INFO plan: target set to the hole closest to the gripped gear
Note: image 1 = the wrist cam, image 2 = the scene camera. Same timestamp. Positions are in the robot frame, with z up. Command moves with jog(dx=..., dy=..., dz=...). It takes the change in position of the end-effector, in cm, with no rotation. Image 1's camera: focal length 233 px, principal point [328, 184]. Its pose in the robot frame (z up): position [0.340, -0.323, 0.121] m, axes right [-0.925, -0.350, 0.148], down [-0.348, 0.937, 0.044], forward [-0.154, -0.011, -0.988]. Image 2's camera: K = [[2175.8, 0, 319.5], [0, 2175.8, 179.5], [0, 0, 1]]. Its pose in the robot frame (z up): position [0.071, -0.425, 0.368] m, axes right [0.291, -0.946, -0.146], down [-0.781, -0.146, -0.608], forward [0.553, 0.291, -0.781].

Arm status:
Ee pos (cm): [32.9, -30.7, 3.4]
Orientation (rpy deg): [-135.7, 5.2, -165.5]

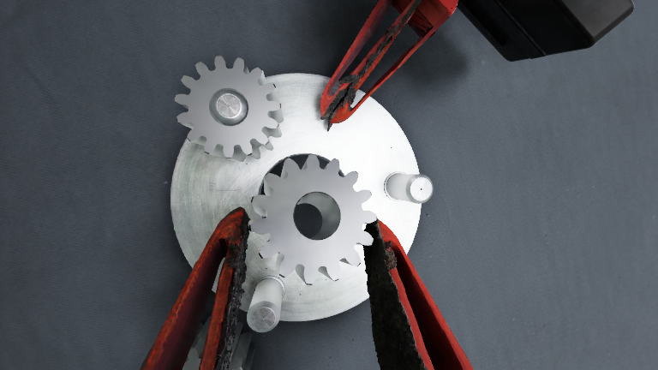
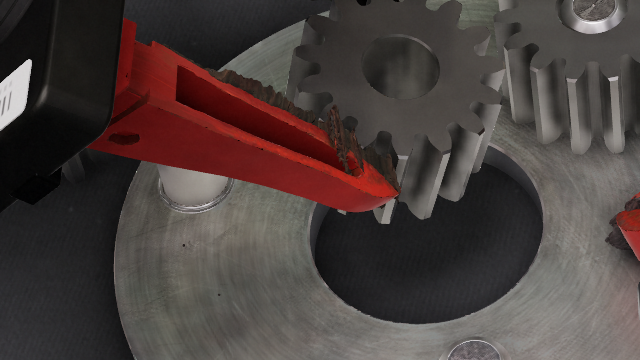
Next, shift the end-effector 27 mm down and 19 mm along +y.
jog(dx=0.0, dy=1.9, dz=-2.7)
